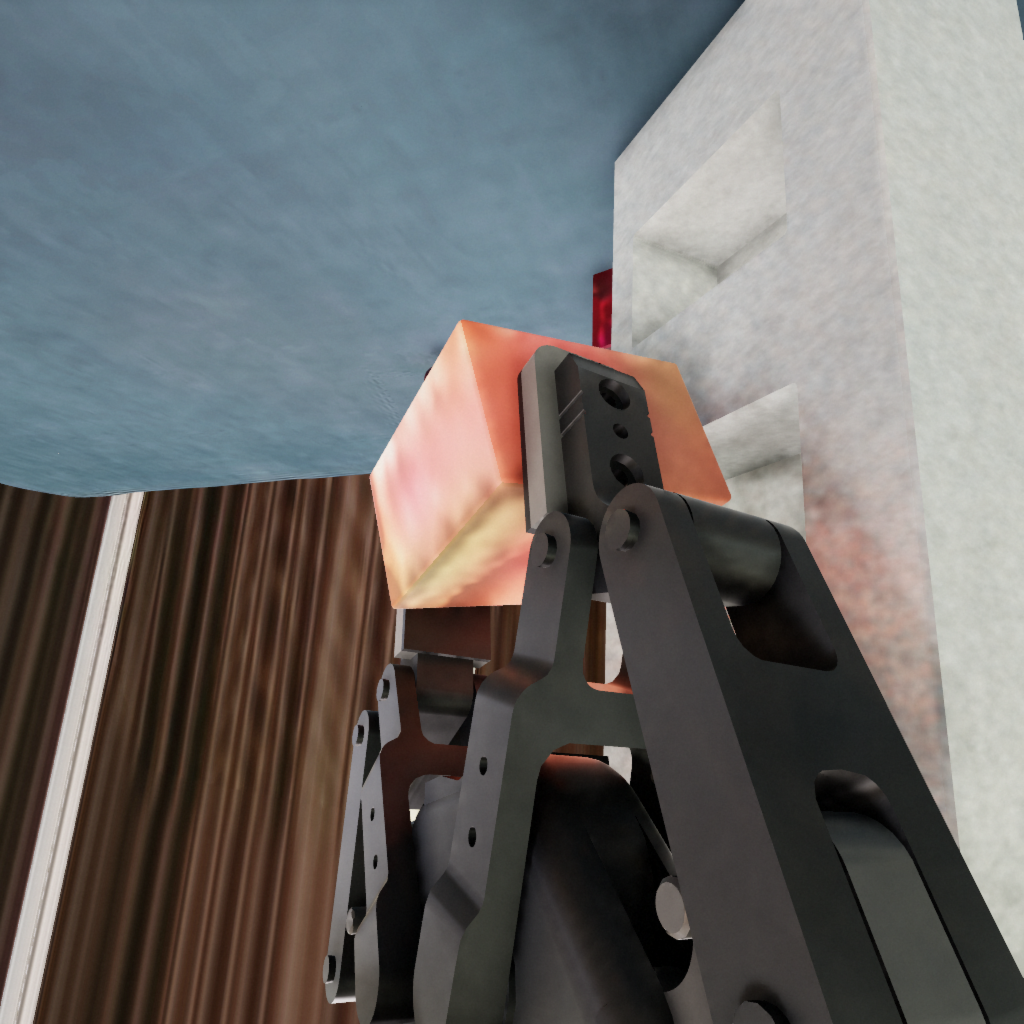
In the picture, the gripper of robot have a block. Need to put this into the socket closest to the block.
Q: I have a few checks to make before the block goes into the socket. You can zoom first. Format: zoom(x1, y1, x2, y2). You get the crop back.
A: zoom(390, 230, 1000, 840)
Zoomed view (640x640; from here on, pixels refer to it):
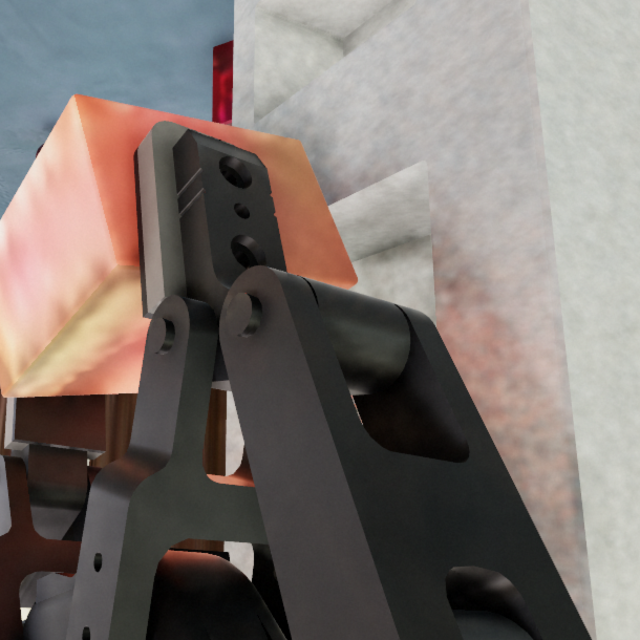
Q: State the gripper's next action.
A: Swing the block's tail end 6° toward the top of the picture and 9° further from the camera, pivoting on its leading end. Roll it 17° clockwise, as seen from its tail end. Move the block 13.0 mm nearer to the camera. Then guide it straight in.
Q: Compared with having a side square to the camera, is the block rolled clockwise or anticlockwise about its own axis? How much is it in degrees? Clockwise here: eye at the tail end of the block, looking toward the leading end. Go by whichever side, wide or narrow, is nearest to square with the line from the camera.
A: Anticlockwise, 32°
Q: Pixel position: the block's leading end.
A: (249, 275)
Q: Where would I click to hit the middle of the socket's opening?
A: (326, 288)
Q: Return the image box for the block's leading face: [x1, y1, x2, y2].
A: [169, 138, 365, 391]
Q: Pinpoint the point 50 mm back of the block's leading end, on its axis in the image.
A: (62, 267)
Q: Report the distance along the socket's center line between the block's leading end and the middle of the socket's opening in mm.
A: 12.8 mm
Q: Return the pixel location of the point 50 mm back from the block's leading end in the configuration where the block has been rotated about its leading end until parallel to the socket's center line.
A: (52, 236)
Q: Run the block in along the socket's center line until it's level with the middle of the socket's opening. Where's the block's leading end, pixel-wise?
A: (293, 283)
